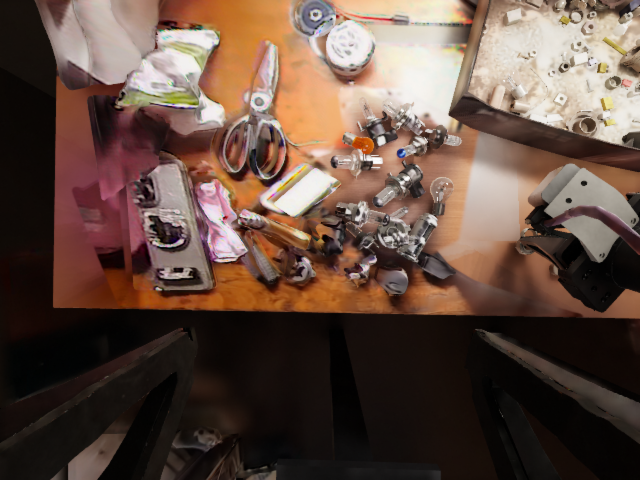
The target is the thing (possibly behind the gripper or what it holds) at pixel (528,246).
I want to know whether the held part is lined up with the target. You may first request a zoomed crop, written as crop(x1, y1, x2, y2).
crop(460, 170, 560, 270)
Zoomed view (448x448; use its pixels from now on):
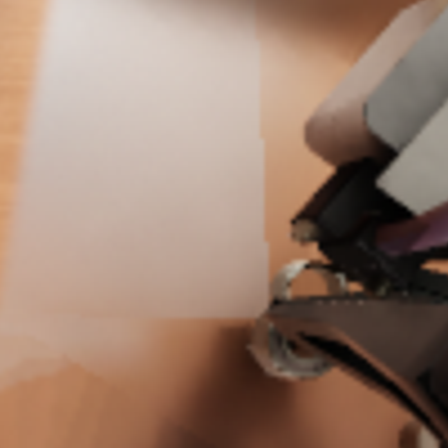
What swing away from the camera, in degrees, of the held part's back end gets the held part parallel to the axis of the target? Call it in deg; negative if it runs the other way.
4
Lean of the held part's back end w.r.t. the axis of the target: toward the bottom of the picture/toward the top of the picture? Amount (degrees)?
Down, 3°
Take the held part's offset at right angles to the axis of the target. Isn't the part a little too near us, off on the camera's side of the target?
Yes
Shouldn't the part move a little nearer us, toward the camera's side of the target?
No
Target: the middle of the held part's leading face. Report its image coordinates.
x=300, y=292
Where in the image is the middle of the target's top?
x=305, y=341
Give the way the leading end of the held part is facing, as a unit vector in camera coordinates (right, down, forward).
[0.08, 0.00, 1.00]
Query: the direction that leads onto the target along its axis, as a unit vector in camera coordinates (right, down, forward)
[0.02, 0.05, 1.00]
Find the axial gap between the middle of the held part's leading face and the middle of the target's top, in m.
0.003 m
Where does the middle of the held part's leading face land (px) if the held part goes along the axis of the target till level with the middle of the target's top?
x=293, y=293
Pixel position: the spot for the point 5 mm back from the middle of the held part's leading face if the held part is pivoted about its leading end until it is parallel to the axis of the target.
x=312, y=291
